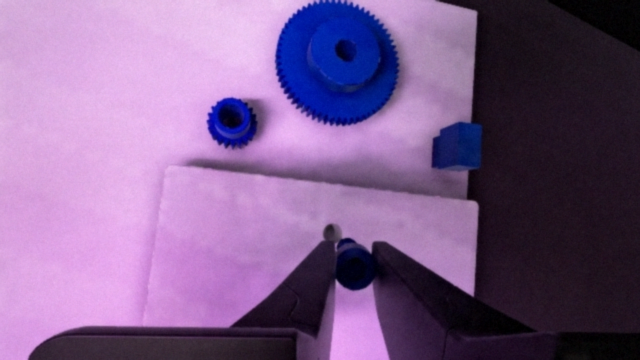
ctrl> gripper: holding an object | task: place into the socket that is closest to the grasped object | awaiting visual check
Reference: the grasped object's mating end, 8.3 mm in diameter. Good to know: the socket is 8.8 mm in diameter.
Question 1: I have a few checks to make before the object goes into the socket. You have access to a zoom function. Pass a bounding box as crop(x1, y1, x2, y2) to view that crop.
crop(300, 180, 400, 280)
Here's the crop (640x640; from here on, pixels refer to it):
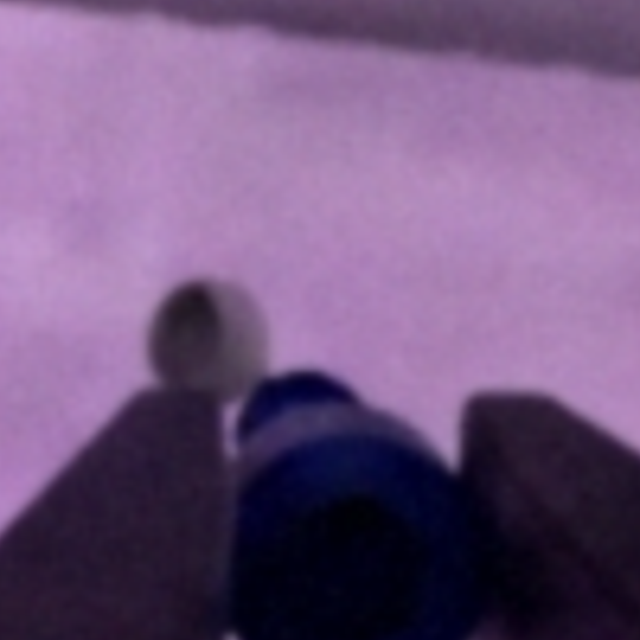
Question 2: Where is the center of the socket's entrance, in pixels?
[210, 342]
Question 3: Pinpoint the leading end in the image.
[302, 438]
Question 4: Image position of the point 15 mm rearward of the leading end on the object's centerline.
[324, 499]
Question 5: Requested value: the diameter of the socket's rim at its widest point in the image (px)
128
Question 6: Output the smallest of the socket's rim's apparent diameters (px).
120
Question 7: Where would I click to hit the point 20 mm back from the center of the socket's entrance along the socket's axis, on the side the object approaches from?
[290, 365]
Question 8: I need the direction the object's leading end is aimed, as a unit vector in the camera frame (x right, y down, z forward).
[0.00, -0.01, 1.00]
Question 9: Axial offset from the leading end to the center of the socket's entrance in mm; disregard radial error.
27.4 mm
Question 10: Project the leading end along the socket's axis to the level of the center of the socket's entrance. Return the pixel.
[190, 395]
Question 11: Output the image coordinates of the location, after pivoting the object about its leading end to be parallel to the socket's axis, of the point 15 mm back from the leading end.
[385, 470]
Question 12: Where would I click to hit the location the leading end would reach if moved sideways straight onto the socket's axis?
[326, 375]
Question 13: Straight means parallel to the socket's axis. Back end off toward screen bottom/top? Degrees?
Toward screen bottom, 6°
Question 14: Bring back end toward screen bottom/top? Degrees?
Toward screen top, 6°
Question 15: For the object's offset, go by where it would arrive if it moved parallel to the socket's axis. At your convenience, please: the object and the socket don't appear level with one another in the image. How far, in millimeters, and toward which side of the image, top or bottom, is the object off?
Toward the bottom, 3.7 mm
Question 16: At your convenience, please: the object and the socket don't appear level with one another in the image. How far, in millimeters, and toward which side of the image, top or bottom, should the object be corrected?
Toward the top, 3.7 mm
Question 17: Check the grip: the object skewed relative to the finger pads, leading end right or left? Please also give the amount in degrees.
0°
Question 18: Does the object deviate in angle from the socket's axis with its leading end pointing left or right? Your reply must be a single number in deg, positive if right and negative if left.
12
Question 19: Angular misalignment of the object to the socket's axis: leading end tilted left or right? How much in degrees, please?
12° right
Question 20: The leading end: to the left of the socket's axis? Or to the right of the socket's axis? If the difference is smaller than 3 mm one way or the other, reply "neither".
neither
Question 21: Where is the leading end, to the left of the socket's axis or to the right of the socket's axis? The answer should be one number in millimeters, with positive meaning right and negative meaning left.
-1.5
